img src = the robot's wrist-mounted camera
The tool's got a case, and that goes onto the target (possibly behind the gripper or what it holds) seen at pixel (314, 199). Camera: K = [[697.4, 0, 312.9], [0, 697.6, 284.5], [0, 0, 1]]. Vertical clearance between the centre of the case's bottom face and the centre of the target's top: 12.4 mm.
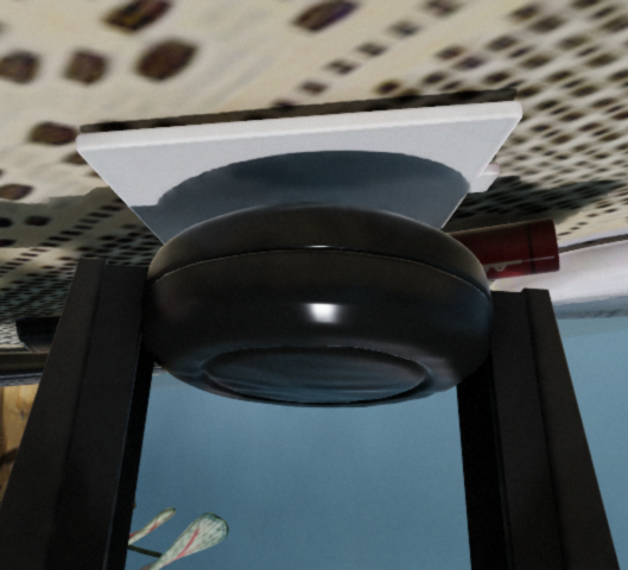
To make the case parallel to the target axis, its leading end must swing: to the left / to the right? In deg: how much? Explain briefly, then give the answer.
Leading end at (317, 260)
20 mm back along its center line: (314, 361)
If it were straight, that would be at (326, 364)
The difference has a component of 11.4 px to the left
At about 5.43 px/mm, that's 11.4 / 5.43 = 2.1 mm
Its back end leans asin(2.1 / 20) = 6° that way, so its leading end points to the right
So: left, 6°
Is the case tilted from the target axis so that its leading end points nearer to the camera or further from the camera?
further
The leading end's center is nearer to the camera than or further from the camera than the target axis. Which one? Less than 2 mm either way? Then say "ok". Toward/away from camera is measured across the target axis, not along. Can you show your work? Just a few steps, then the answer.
Leading end at (317, 260), target at (314, 199)
Gap along the axis ≈ 12.4 mm
Pushed straight on, it lands at (312, 198)
Its miss has a component of 1.2 px nearer to the camera
Scale that way ≈ 1.5 px/mm
Offset = 1.2 / 1.5 = 0.8 mm
So: ok
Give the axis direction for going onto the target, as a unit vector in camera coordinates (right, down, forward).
[-0.08, -0.98, 0.17]
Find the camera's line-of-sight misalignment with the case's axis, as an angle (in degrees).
66°
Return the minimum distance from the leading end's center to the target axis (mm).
0.8 mm
